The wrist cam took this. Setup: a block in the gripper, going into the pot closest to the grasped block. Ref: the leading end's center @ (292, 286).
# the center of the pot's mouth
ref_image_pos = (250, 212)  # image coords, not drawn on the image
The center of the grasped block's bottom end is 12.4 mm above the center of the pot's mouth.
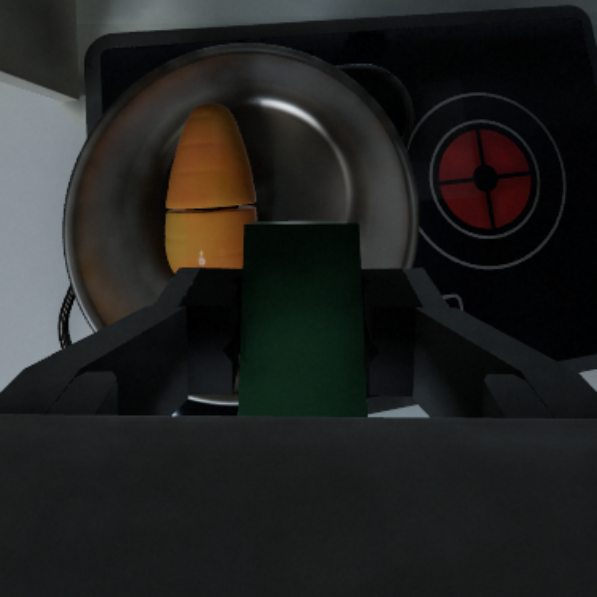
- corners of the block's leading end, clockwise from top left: (251, 221), (332, 220), (335, 356), (248, 359)
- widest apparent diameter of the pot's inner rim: 351 px
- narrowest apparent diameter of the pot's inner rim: 336 px
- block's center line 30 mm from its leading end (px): (300, 311)
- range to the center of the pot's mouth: 13.2 cm
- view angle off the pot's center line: 7 deg
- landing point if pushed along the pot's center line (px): (289, 275)
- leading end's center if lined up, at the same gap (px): (249, 217)
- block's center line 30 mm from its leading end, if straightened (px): (303, 328)
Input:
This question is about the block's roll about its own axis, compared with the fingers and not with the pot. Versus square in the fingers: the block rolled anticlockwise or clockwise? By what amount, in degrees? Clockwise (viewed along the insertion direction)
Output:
anticlockwise, 1 deg
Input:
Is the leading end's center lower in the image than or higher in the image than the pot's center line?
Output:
lower
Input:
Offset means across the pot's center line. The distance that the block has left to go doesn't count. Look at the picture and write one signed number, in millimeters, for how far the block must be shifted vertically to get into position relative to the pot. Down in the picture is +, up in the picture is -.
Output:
-21 mm
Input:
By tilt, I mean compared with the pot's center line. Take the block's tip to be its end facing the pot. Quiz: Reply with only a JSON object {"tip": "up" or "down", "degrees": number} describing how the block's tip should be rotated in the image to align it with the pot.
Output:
{"tip": "up", "degrees": 7}
